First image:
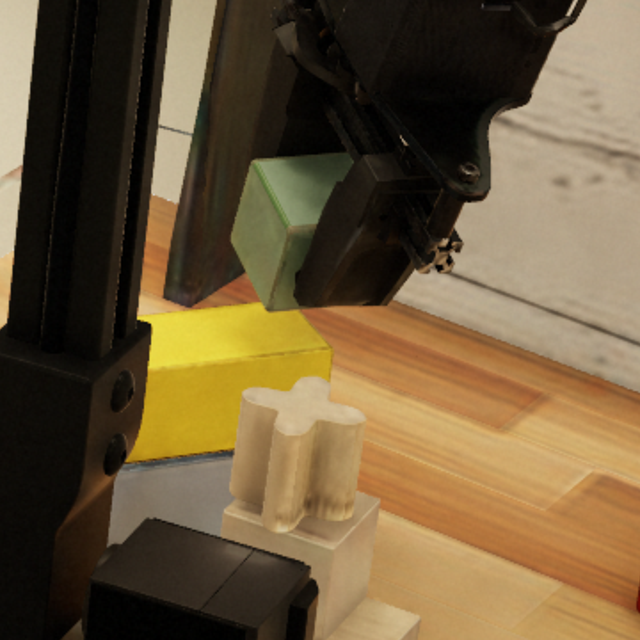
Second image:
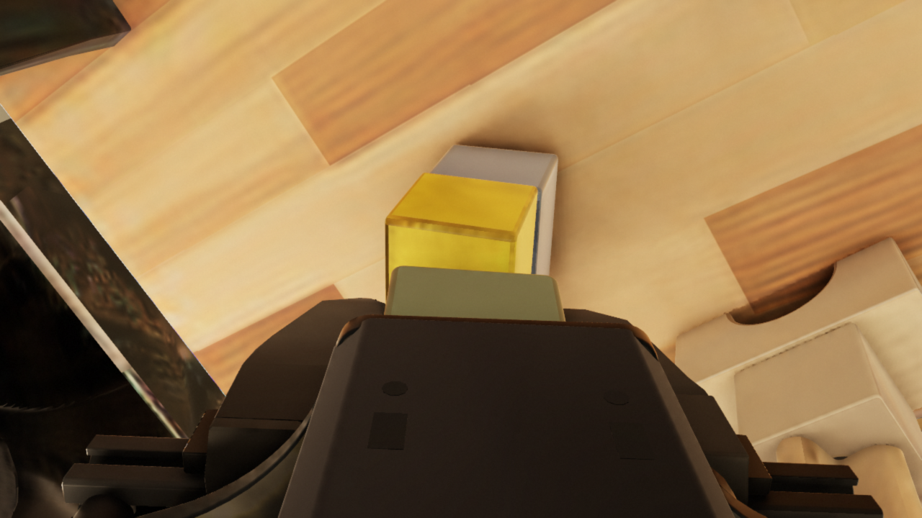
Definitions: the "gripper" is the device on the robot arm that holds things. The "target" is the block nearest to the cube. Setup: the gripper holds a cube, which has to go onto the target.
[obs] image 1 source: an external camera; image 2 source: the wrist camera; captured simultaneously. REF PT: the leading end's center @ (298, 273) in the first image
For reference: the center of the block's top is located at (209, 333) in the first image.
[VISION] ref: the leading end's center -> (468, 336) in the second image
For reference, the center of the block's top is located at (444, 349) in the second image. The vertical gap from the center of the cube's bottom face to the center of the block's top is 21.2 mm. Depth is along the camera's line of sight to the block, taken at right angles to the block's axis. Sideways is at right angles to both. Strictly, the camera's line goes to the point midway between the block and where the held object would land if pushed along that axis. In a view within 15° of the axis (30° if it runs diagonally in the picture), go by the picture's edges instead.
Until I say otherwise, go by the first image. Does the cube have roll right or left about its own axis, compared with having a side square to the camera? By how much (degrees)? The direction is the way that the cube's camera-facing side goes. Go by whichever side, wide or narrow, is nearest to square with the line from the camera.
right, 31°
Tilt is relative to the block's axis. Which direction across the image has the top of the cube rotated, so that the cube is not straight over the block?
Right
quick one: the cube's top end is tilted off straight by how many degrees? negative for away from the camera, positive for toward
+13°
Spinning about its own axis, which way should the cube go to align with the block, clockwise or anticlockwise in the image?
It should go anticlockwise.
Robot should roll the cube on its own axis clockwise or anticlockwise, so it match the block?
anticlockwise
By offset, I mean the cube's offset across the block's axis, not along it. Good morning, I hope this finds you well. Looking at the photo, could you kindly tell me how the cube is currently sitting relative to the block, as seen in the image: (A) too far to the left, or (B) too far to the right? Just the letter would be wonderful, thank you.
B
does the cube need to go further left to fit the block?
yes
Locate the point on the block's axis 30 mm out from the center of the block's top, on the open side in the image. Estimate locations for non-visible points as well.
(222, 232)
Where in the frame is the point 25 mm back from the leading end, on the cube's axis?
(319, 201)
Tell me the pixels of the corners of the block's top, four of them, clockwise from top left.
(82, 320), (289, 295), (336, 347), (126, 373)
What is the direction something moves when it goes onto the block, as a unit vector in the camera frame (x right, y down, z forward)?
[-0.09, 0.88, 0.46]
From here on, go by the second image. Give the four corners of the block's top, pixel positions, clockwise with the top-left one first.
(381, 217), (516, 235), (500, 467), (385, 444)
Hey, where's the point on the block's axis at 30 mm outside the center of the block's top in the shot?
(402, 433)
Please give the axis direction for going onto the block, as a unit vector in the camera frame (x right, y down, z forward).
[0.25, -0.43, 0.87]
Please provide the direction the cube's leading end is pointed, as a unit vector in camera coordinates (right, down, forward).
[0.01, -0.46, 0.89]
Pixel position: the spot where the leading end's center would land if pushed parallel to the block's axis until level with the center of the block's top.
(493, 284)
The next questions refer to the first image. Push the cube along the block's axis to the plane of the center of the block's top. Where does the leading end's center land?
(288, 344)
